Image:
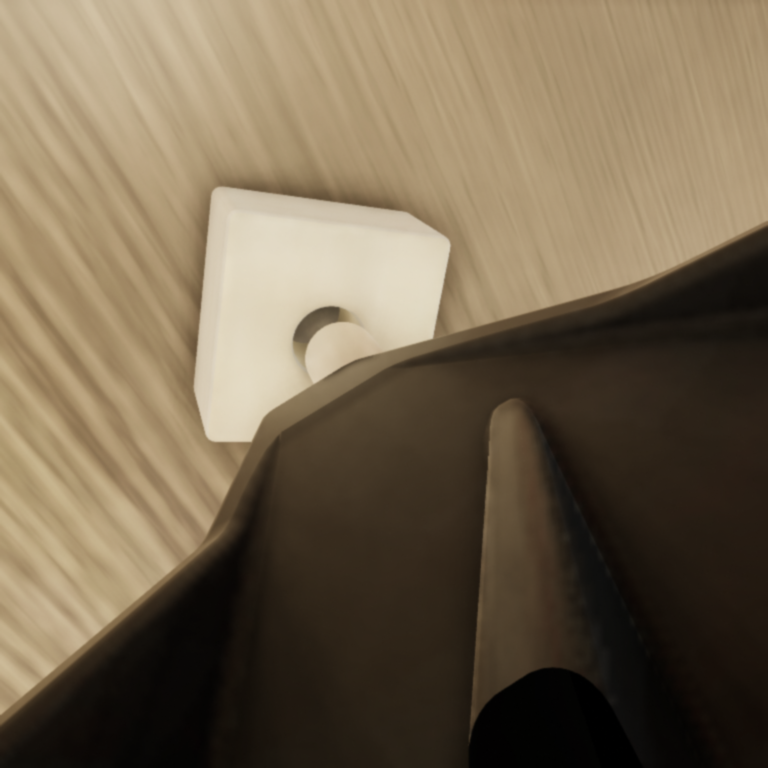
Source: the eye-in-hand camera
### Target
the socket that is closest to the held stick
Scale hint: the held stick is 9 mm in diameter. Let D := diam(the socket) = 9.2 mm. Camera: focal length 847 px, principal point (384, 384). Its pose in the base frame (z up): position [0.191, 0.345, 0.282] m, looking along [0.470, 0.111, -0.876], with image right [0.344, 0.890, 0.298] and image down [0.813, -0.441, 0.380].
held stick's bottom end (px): (340, 356)
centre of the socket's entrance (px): (329, 343)
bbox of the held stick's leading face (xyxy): [304, 320, 375, 390]
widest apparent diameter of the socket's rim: 74 px
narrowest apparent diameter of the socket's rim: 67 px
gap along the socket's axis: 4.5 mm
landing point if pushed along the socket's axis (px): (331, 344)
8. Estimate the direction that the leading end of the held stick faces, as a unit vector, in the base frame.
[0.09, 0.02, -1.00]
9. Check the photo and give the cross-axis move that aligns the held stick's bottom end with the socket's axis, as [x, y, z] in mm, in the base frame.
[-0.2, -0.2, 0.0]
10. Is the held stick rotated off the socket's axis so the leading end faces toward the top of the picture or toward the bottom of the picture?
down
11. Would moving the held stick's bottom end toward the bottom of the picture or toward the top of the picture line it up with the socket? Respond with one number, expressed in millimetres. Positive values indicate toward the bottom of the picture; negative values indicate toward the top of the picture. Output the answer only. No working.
-0.2
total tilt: 5°
